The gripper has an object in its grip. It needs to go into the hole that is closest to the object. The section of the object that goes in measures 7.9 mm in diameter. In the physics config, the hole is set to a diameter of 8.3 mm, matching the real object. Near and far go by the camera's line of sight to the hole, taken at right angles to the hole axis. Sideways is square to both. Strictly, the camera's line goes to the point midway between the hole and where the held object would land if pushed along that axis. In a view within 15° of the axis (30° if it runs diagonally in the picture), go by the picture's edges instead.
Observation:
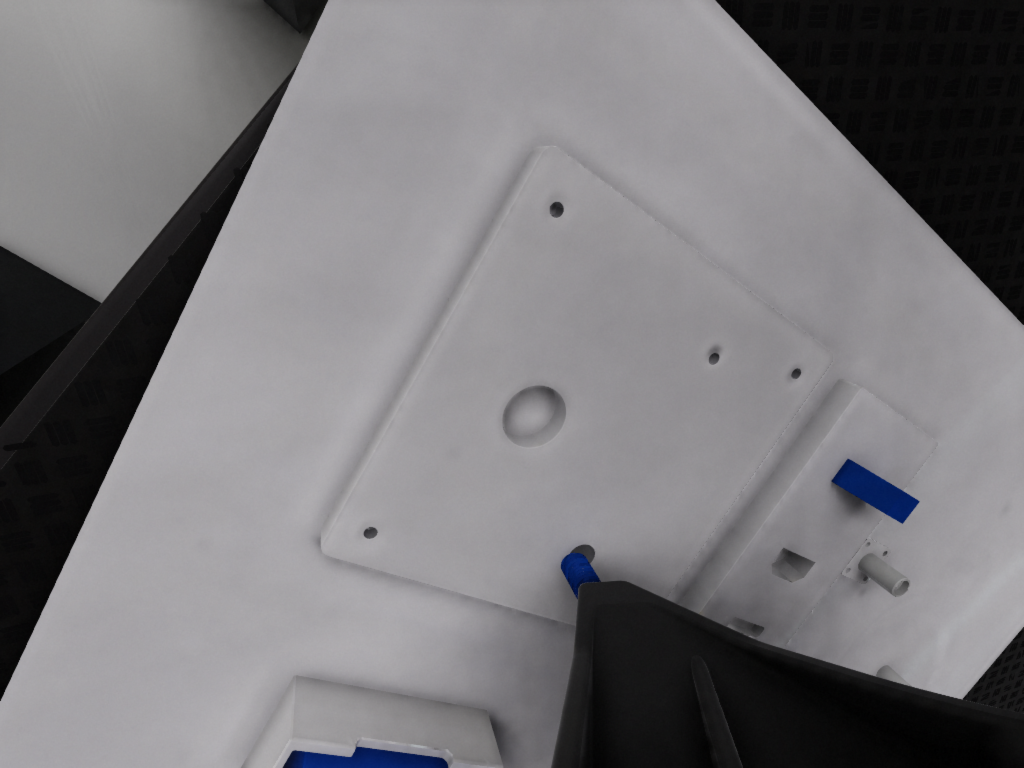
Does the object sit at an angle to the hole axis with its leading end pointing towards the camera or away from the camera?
Away
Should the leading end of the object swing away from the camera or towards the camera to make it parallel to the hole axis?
Towards
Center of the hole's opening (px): (581, 557)
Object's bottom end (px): (573, 563)
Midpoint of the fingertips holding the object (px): (608, 605)
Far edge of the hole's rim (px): (587, 566)
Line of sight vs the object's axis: 37 degrees
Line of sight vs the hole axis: 45 degrees
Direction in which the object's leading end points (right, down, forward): [-0.22, -0.25, 0.94]
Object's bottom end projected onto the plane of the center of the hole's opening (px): (571, 560)
